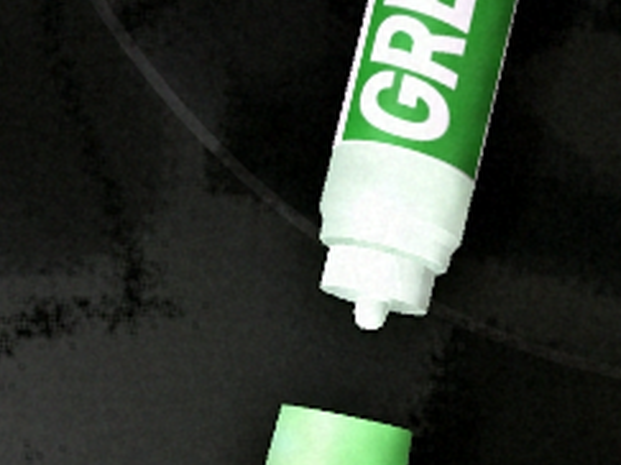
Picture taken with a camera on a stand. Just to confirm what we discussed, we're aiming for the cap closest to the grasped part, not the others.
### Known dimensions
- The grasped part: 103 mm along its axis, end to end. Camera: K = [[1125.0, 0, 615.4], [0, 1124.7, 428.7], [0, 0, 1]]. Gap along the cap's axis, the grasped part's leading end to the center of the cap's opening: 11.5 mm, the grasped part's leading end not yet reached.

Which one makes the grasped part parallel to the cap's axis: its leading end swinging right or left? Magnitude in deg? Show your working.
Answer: Leading end at [367, 329]
30 mm back along its center line: [420, 100]
If it were straight, that would be at [416, 99]
The difference has a component of 4.7 px right
At about 8.11 px/mm, that's 4.7 / 8.11 = 0.6 mm
Its rear end leans asin(0.6 / 30) = 1° that way, so its leading end points left
Answer: right, 1°
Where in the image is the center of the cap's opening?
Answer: [348, 418]
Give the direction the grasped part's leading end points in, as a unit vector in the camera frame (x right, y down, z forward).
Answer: [-0.21, 0.97, -0.07]
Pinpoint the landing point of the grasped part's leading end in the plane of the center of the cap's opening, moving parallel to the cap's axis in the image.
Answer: [347, 419]
